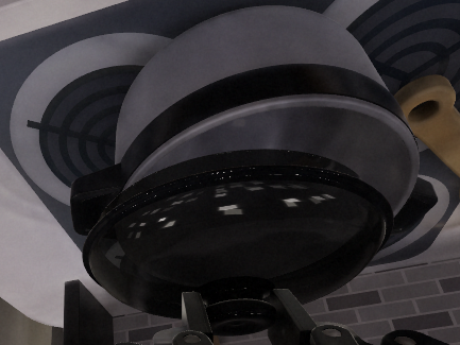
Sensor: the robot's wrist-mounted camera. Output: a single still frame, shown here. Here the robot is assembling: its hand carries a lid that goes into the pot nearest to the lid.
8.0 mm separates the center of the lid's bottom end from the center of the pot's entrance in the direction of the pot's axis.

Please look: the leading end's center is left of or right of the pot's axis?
Left

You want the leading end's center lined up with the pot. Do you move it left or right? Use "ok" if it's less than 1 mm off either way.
Right

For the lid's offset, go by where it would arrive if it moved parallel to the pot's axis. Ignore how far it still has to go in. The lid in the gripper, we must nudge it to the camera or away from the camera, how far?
Away from the camera, 6 mm.

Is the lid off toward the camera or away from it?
toward

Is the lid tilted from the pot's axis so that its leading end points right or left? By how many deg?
Right, 4°

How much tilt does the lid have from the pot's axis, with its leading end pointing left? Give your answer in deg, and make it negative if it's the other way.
-4

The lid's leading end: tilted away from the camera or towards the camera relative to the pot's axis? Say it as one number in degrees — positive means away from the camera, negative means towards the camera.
-4
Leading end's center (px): (227, 237)
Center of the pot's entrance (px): (258, 222)
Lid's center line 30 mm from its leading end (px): (234, 304)
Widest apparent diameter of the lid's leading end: 277 px
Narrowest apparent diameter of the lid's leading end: 133 px
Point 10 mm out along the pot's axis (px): (262, 242)
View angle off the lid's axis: 62°
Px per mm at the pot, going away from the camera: 1.3
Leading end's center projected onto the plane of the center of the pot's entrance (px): (224, 222)
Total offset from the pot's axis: 15 mm
